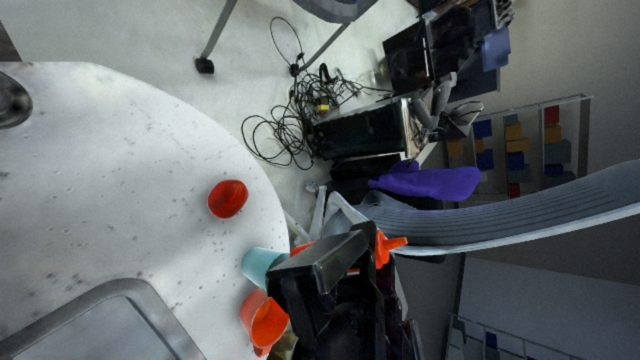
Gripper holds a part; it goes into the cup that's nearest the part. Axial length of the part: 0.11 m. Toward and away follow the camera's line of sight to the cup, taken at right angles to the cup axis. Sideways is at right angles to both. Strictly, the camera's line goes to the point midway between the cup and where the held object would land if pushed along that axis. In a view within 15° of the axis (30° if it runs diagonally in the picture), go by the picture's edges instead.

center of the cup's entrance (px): [282, 275]
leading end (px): [299, 262]
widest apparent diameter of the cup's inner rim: 45 px
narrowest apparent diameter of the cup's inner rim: 31 px
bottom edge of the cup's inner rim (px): [273, 298]
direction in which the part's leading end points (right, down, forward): [-0.82, 0.30, 0.49]
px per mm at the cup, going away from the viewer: 0.7
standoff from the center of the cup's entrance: 24 mm
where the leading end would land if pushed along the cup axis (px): [285, 257]
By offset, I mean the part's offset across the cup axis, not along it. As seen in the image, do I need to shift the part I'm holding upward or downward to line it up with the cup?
downward
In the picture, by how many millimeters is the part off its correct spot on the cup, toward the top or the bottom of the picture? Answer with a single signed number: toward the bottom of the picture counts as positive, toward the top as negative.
-18 mm
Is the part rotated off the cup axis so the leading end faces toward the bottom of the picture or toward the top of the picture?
down
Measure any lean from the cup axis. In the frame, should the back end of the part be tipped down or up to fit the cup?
down
